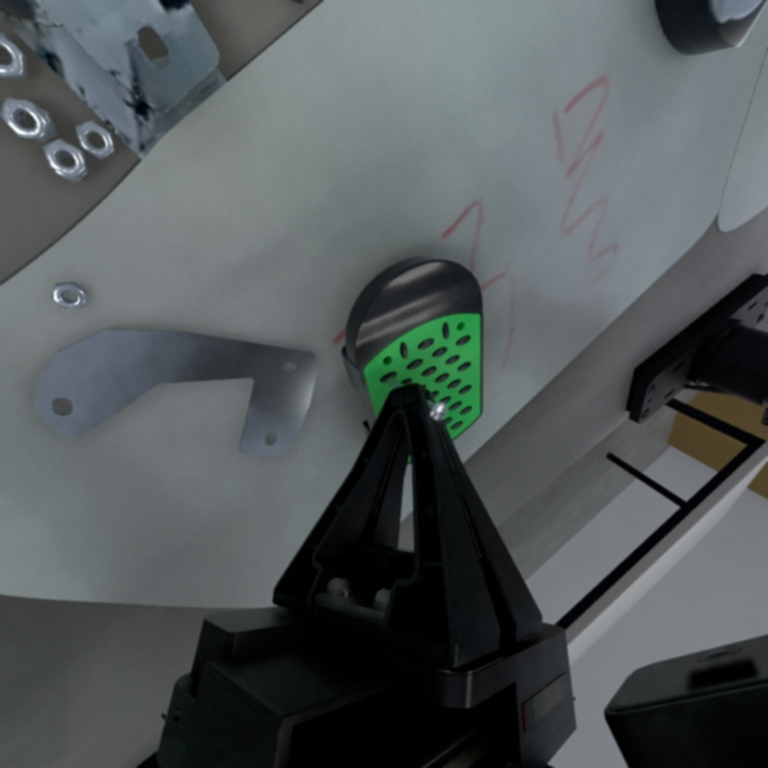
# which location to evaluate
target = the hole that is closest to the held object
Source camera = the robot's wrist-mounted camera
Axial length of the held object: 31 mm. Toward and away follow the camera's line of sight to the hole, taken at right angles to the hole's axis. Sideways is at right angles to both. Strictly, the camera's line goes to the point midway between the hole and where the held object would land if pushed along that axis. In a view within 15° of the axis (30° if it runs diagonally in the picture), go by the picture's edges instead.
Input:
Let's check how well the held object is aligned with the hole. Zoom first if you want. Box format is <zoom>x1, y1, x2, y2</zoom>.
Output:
<zoom>360, 320, 470, 430</zoom>
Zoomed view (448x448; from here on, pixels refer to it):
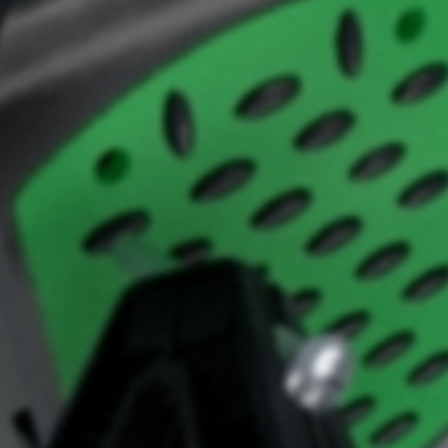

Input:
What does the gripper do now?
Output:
Swing the held object's rear end 7 deg toward the bottom of the picture, pivoting on its leading end. Move the held object 5.4 mm toward the top of the picture and 5.2 mm toward the viewer. Then slide it straight in.
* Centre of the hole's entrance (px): (112,166)
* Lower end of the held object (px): (126,250)
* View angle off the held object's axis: 43 deg
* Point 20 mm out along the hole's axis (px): (218,260)
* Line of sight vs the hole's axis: 40 deg
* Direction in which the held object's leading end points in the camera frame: [-0.55, -0.37, 0.74]
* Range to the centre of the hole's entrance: 14.2 cm

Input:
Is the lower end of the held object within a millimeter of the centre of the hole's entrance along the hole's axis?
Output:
No
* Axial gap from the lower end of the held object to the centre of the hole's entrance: 4.5 mm
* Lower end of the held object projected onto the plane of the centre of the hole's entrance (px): (104,230)
